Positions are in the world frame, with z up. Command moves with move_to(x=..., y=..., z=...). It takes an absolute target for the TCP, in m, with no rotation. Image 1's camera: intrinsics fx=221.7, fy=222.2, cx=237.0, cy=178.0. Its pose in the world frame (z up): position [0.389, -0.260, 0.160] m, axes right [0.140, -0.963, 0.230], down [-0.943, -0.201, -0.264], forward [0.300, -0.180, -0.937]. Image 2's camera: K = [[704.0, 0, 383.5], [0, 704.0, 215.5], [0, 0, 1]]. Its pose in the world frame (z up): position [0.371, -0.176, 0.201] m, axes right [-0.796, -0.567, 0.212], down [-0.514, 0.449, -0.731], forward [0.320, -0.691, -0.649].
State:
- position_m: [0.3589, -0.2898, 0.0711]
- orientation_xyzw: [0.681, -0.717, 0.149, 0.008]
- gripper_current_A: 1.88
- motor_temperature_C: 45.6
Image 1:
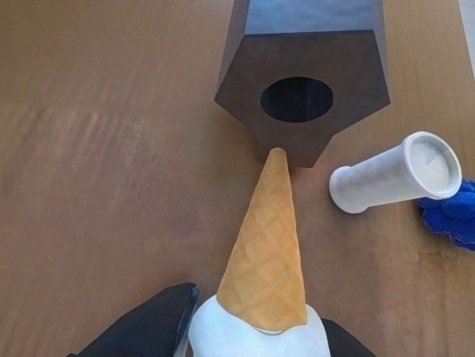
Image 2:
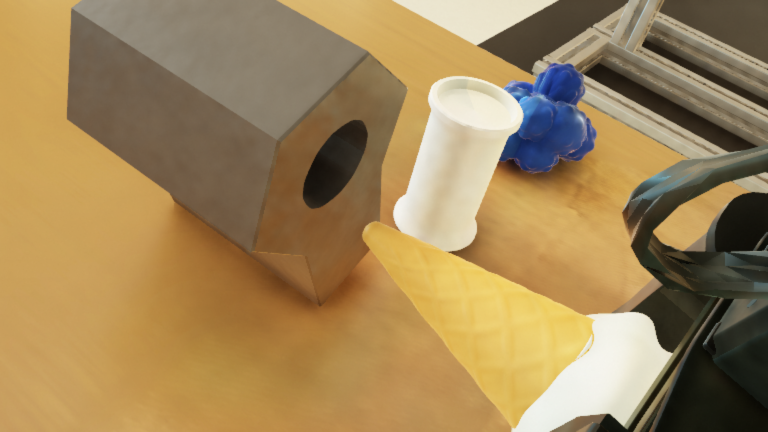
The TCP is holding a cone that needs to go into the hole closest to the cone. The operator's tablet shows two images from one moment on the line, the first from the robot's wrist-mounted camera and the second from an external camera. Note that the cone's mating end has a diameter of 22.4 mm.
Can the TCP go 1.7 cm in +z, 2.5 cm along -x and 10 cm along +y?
move_to(x=0.3339, y=-0.1898, z=0.0881)
